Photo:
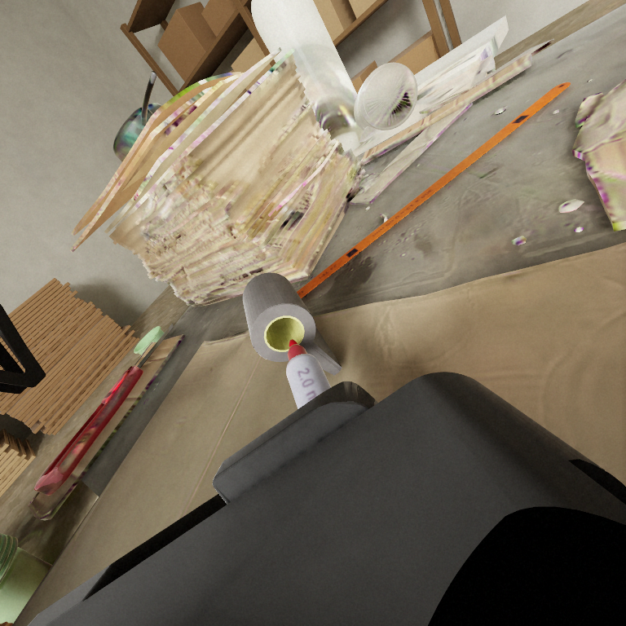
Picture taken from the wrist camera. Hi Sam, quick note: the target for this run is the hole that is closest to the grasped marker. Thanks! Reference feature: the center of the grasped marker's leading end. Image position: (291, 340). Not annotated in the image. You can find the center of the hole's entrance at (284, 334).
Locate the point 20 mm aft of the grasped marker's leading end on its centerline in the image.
(303, 369)

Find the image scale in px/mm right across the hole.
2.0

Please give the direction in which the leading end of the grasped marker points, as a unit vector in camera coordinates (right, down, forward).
[-0.32, -0.59, 0.74]

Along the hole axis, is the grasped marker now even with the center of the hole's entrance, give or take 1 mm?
Yes

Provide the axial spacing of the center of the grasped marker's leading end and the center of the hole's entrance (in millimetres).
0.3 mm

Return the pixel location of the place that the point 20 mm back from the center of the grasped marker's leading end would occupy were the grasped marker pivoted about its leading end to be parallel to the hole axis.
(301, 362)

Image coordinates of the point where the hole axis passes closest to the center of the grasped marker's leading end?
(284, 334)

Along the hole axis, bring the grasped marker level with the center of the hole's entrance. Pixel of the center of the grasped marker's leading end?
(291, 340)

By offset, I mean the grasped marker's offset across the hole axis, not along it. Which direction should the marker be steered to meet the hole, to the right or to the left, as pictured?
It should be steered to the left.

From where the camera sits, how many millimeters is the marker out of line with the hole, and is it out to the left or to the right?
2.0 mm, to the right

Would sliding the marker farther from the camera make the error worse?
Yes

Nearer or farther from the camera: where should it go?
nearer

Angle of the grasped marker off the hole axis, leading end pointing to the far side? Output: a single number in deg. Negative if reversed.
-12
